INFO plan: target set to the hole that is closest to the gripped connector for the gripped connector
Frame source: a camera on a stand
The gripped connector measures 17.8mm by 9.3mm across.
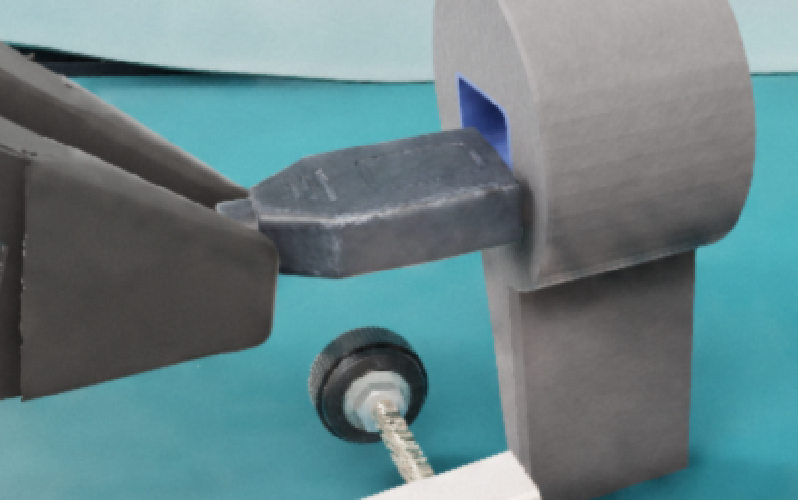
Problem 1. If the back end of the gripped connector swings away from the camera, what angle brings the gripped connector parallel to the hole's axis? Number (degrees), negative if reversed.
1

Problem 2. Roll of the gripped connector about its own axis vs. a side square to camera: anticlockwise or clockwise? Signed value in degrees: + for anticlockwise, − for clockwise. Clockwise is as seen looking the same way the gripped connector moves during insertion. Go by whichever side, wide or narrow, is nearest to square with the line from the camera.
-31

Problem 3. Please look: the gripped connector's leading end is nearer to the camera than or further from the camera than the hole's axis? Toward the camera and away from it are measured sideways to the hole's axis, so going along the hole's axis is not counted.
Nearer

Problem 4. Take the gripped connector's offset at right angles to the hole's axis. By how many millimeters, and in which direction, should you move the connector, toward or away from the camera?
7.2 mm away from the camera

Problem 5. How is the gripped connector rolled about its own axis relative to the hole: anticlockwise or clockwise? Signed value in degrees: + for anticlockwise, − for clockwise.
-7

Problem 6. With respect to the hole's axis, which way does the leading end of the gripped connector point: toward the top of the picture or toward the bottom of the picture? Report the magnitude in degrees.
1° down

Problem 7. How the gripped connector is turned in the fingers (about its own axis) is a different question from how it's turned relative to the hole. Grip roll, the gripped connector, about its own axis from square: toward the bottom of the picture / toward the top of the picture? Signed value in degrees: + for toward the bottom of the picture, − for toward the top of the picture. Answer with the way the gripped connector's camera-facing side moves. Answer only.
11
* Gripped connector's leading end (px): (499, 181)
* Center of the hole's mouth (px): (483, 130)
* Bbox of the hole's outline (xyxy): [457, 74, 512, 192]
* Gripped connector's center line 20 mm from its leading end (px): (345, 212)
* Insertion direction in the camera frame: [0.92, -0.23, 0.32]
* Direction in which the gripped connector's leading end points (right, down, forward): [0.92, -0.21, 0.33]
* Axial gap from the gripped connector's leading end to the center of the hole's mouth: 1.5 mm
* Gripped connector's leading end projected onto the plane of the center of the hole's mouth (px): (510, 179)
